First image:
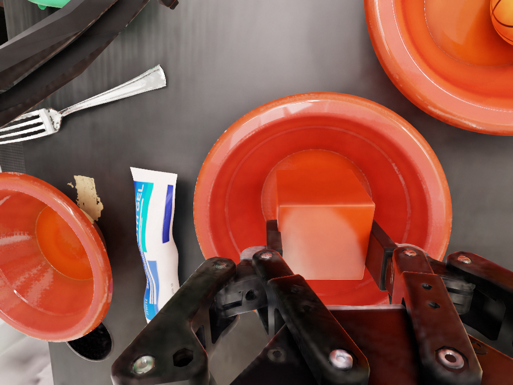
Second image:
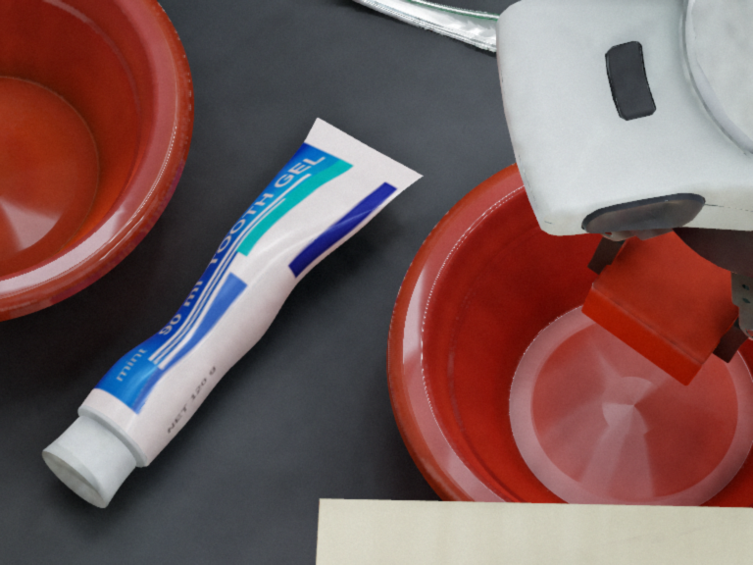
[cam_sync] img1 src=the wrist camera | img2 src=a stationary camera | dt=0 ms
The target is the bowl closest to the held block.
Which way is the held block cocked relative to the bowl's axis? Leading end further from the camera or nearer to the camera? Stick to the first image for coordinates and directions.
nearer
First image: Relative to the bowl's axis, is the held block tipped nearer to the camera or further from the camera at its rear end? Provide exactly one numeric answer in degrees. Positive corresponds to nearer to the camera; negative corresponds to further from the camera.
-9.2
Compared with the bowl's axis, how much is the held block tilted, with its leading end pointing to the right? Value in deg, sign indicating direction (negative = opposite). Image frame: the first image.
-13.0
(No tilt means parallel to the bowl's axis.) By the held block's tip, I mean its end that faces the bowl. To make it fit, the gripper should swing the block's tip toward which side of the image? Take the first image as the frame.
Right
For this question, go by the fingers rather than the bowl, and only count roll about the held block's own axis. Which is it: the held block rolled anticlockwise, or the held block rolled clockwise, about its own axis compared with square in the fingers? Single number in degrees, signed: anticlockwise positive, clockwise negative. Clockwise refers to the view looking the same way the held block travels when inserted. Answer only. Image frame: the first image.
-0.7
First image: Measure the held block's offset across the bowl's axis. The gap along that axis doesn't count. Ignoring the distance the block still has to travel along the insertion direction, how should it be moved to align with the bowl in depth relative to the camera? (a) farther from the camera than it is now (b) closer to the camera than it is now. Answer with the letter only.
a
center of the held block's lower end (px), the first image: [311, 202]
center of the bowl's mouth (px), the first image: [310, 225]
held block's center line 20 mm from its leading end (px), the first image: [315, 218]
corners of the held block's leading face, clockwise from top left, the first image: [275, 169], [351, 168], [343, 232], [275, 233]
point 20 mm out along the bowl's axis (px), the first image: [307, 237]
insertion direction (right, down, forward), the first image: [0.24, -0.26, 0.94]
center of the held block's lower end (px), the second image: [670, 297]
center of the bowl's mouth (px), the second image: [637, 348]
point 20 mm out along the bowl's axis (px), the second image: [640, 322]
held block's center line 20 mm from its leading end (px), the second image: [677, 285]
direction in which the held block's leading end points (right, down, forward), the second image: [-0.01, 0.21, 0.98]
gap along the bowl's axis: 8.8 mm
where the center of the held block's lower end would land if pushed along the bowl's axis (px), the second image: [669, 308]
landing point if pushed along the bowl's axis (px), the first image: [312, 198]
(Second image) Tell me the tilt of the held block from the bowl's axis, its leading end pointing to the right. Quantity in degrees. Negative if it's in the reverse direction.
-5.2
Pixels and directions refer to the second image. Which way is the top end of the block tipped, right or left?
It's tipped right.
